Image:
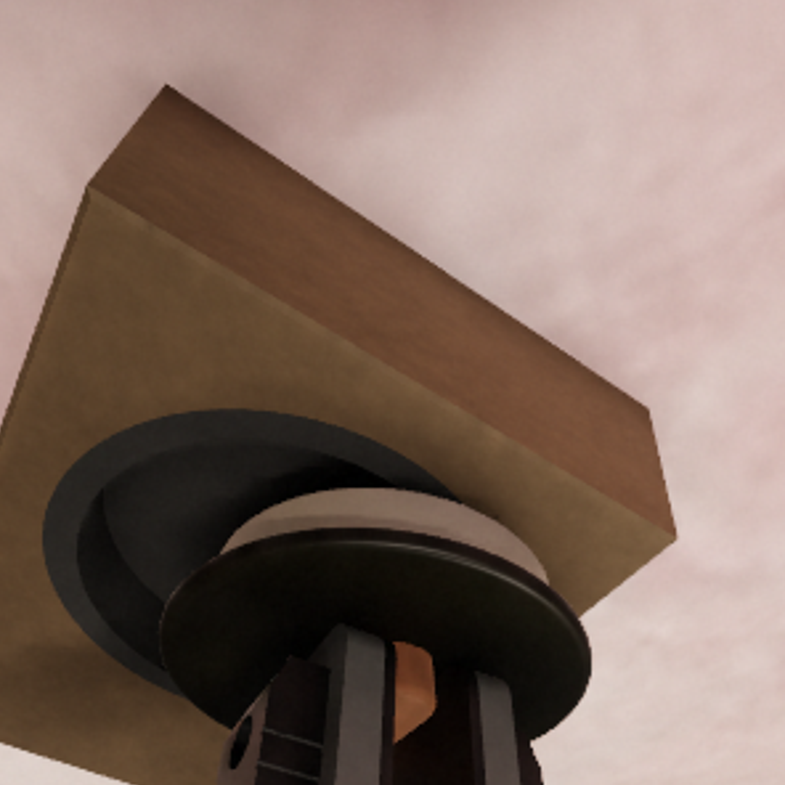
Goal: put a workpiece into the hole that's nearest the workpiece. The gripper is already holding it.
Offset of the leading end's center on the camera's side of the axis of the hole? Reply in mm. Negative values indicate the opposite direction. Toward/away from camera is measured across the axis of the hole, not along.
7.7

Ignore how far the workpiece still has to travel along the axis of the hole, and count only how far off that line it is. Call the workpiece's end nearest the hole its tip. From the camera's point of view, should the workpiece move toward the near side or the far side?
Toward the far side.

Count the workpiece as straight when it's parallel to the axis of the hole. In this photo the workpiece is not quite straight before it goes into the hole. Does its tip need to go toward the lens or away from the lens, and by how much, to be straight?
Away from the lens, 6°

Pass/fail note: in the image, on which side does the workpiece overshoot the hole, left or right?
Right

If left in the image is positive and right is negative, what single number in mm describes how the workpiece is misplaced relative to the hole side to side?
-15.9 mm

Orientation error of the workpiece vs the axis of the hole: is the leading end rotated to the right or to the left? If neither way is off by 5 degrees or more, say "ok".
ok

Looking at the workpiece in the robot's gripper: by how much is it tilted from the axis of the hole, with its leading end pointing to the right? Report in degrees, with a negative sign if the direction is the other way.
-1

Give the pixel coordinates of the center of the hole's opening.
[277, 596]

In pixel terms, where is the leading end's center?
[384, 600]

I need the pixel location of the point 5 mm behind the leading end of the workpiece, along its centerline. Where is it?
[381, 628]

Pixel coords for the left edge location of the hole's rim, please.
[77, 564]

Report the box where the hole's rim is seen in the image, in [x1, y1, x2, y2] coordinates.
[76, 441, 468, 707]

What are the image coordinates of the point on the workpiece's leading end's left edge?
[215, 575]

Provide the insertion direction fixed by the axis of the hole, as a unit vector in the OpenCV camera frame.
[0.03, -0.74, 0.68]

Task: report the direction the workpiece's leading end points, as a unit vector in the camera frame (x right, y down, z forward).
[0.03, -0.80, 0.59]

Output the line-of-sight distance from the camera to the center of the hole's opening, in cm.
13.4 cm

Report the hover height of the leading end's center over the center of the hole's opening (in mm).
4.0 mm

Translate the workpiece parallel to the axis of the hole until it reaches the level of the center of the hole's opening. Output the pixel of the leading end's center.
[386, 580]

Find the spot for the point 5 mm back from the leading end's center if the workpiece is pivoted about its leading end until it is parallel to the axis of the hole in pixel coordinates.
[381, 625]
